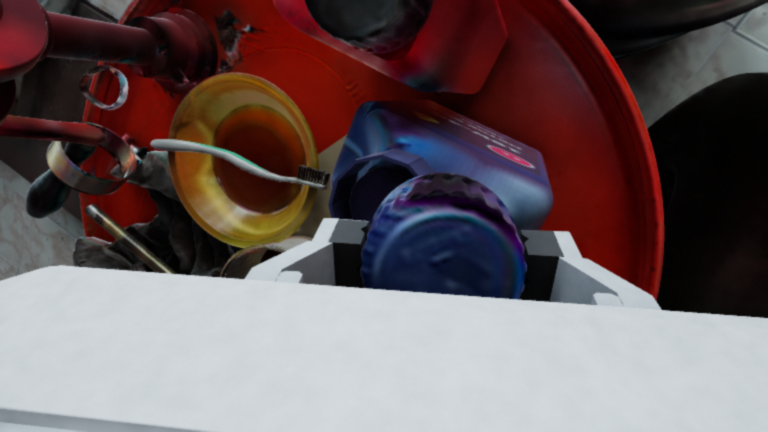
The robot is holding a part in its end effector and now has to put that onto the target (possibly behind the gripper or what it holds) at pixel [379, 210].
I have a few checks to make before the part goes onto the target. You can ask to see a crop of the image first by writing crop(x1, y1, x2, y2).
crop(260, 0, 650, 390)
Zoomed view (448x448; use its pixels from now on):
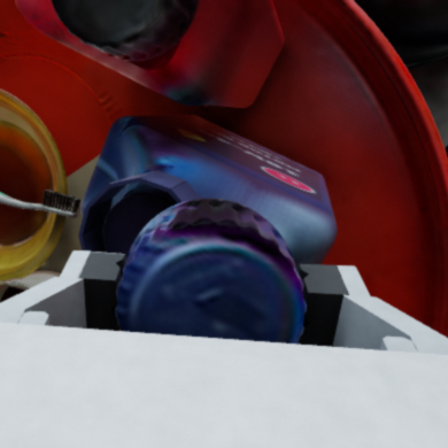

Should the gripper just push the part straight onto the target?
No. Swing the part's tail end 11° to the left, pivoting on its leading end. Move the part 27.5 mm to the left and 5.5 mm toward the top of the picture. Then slide it straight on.

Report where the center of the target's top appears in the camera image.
(137, 241)

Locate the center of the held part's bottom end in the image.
(208, 282)

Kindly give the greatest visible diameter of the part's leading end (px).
170 px

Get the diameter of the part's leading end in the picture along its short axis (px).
161 px

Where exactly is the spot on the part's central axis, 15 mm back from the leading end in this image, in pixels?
(208, 298)

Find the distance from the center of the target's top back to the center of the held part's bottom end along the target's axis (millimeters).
18.9 mm

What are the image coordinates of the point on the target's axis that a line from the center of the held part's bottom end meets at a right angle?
(118, 256)

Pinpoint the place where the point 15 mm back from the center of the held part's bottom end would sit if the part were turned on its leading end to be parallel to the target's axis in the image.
(197, 299)
